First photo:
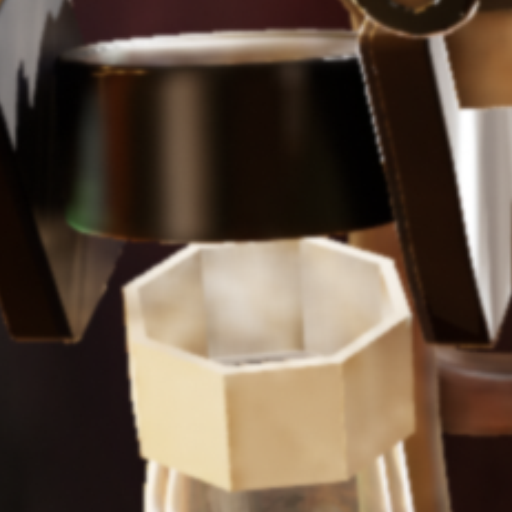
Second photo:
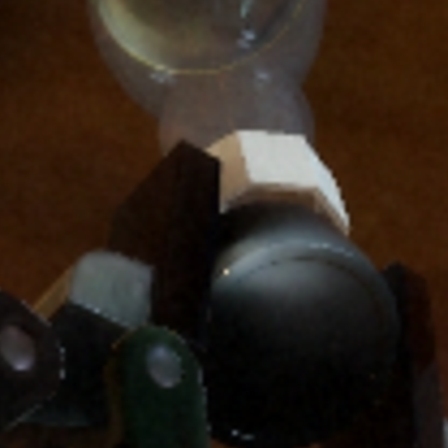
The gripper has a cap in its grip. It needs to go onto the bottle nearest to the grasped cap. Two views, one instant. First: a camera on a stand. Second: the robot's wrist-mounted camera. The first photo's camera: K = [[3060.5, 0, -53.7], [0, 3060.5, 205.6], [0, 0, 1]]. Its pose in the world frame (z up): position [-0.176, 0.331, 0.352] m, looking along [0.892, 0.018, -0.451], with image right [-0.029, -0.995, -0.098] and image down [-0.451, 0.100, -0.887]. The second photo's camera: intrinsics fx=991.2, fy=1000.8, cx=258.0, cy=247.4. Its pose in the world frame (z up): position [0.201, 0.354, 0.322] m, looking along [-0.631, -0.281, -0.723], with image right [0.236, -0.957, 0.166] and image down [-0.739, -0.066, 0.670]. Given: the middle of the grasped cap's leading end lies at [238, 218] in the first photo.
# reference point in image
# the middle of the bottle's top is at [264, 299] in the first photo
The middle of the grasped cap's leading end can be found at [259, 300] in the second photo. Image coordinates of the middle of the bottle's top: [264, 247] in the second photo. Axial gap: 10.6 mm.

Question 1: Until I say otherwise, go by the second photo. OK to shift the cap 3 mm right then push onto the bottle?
Not yet. Swing the cap's rear end 10° left and 16° away from the camera, pivoting on its leading end. Then make that move, and guide it straight on.
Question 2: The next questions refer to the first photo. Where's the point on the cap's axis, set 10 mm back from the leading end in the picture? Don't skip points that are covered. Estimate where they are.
[233, 118]
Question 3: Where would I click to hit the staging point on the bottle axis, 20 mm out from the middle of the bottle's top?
[253, 121]
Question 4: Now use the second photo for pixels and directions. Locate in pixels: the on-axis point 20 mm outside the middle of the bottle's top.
[286, 335]
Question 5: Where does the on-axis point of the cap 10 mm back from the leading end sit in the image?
[276, 330]
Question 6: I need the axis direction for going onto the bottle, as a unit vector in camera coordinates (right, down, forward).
[-0.17, -0.67, 0.72]
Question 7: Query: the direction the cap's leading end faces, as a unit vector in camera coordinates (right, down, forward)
[-0.27, -0.41, 0.87]
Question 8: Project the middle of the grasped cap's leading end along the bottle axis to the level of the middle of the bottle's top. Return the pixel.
[248, 255]
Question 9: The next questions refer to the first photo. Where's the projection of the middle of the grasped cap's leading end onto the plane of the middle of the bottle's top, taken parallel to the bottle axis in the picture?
[244, 311]
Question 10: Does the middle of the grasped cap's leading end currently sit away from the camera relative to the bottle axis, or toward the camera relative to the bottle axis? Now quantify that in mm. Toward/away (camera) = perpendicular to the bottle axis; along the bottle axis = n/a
Toward, 2 mm
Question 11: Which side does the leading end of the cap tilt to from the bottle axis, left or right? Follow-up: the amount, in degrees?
Left, 1°
